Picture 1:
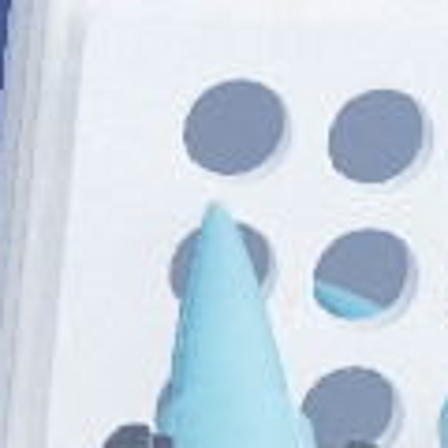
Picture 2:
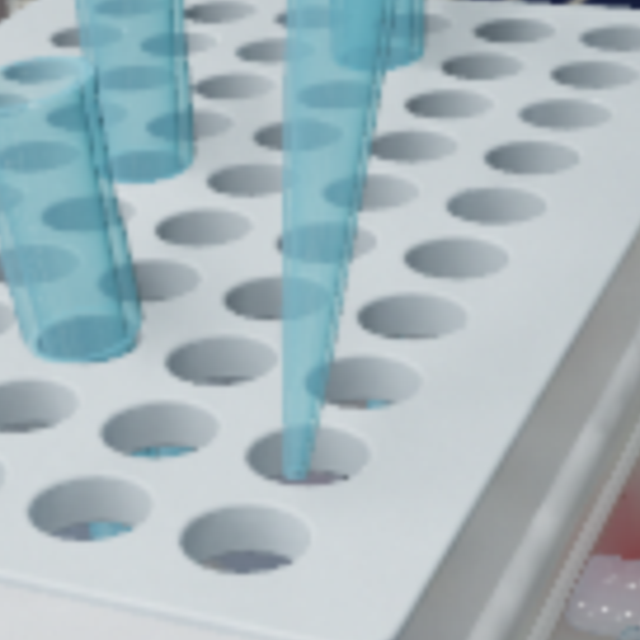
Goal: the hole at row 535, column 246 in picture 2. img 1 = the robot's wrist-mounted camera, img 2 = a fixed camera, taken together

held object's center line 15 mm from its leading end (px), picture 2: (317, 253)
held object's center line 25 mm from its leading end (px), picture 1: (222, 309)
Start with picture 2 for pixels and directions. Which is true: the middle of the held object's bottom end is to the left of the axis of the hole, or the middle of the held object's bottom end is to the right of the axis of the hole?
right
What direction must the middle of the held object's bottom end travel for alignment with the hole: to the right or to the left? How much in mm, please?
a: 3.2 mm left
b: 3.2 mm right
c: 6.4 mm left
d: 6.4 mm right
a
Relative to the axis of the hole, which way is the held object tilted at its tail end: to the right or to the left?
right
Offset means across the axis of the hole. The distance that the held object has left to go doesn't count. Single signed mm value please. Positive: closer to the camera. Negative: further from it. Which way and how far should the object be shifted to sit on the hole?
4.4
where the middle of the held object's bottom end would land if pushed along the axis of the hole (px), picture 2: (296, 495)
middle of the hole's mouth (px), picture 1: (237, 133)
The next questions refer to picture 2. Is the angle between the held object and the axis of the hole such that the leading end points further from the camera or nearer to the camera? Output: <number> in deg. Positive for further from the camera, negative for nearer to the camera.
0.9
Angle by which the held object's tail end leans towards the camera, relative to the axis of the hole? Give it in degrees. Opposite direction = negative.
0.9
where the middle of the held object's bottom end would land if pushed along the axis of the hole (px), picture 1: (213, 204)
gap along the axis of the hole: 1.6 mm
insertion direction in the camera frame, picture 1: [-0.24, -0.11, 0.97]
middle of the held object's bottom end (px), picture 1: (216, 210)
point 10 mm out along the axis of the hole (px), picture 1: (255, 163)
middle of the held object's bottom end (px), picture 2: (295, 473)
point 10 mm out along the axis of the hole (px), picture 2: (239, 390)
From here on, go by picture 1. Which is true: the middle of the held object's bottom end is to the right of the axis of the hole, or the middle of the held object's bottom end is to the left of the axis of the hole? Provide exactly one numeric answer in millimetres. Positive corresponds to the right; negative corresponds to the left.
-1.8
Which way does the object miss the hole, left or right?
left
